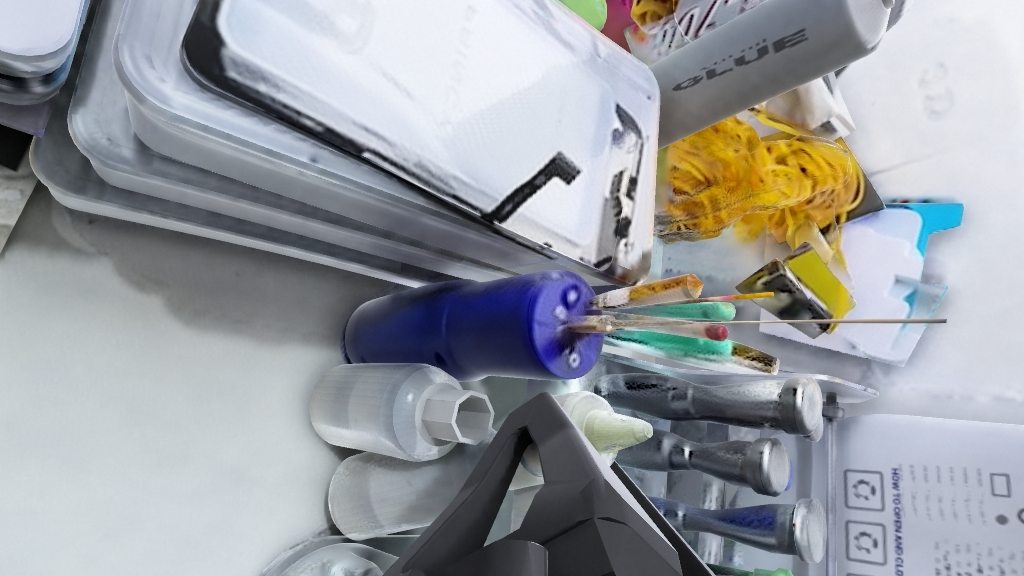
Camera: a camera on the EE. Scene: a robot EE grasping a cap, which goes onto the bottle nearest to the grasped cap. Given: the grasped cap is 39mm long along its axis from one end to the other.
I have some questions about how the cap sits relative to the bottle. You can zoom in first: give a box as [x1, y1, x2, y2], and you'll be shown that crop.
[410, 246, 740, 576]
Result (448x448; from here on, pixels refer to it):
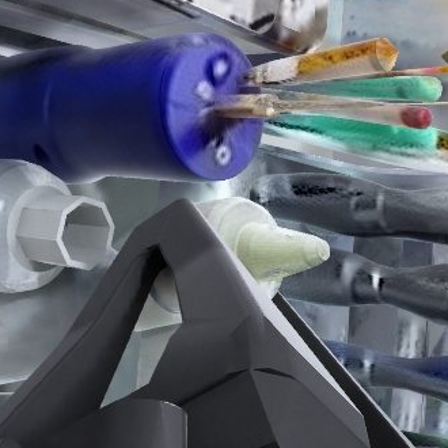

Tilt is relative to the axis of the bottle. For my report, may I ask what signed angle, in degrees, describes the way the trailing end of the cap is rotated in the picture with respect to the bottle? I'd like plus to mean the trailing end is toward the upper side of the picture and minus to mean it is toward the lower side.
+8.7°

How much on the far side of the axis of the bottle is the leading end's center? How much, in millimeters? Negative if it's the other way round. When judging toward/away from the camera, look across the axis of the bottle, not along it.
2.2

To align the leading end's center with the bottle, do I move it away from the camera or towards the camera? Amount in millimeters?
2.2 mm towards
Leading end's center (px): [177, 259]
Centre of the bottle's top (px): [86, 233]
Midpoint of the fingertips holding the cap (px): [200, 251]
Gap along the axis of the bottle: 31.0 mm
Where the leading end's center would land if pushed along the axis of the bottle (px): [91, 248]
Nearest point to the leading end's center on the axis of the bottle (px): [172, 242]
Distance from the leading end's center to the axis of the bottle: 4.2 mm
